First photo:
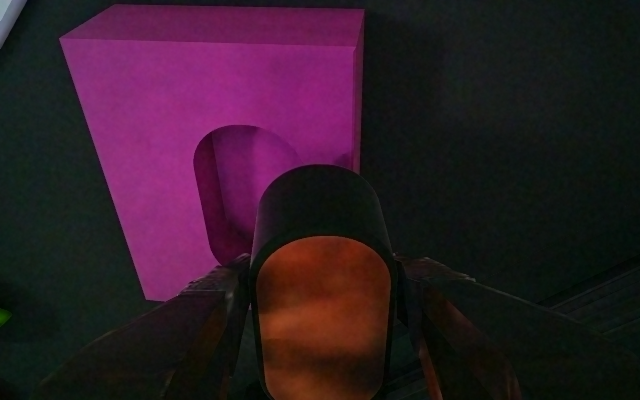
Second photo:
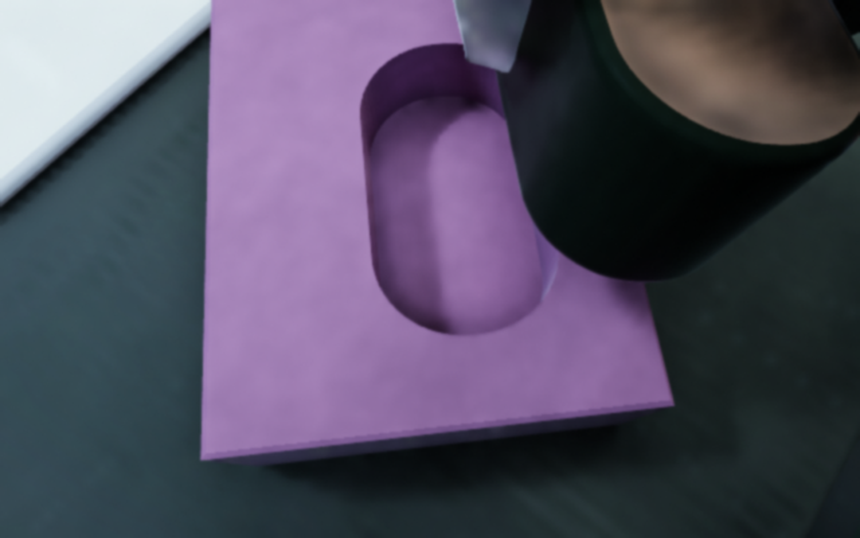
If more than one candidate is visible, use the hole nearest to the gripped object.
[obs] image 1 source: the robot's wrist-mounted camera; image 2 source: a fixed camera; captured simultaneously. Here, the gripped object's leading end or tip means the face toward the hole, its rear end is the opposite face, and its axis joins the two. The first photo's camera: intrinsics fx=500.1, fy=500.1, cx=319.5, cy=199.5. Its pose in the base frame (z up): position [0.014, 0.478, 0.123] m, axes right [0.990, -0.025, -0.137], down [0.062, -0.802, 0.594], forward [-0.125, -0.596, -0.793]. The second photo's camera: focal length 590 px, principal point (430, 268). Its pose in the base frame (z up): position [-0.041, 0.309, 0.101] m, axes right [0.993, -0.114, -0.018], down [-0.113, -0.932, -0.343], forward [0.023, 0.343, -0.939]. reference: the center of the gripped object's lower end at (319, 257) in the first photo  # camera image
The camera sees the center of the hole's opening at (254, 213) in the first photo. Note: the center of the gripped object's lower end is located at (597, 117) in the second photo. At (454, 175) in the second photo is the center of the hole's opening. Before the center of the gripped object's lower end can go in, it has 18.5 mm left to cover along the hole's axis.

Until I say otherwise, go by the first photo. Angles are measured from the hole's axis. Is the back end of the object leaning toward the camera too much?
Yes

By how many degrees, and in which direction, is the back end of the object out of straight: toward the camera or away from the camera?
8°, toward the camera

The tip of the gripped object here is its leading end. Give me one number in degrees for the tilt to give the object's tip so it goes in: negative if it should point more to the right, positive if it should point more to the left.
-8°

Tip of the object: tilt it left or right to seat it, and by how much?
Right by 8°

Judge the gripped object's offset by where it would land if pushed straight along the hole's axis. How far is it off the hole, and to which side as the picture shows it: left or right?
25 mm to the right
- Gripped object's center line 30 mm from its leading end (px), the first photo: (323, 326)
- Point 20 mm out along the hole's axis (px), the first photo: (239, 251)
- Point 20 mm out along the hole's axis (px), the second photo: (456, 121)
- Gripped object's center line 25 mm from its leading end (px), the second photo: (664, 3)
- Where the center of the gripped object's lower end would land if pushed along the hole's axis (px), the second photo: (575, 167)
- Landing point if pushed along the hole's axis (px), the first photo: (326, 221)

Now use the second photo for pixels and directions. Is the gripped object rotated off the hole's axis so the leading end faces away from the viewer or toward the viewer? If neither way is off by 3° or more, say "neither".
Toward

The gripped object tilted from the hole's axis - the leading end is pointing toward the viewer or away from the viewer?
Toward
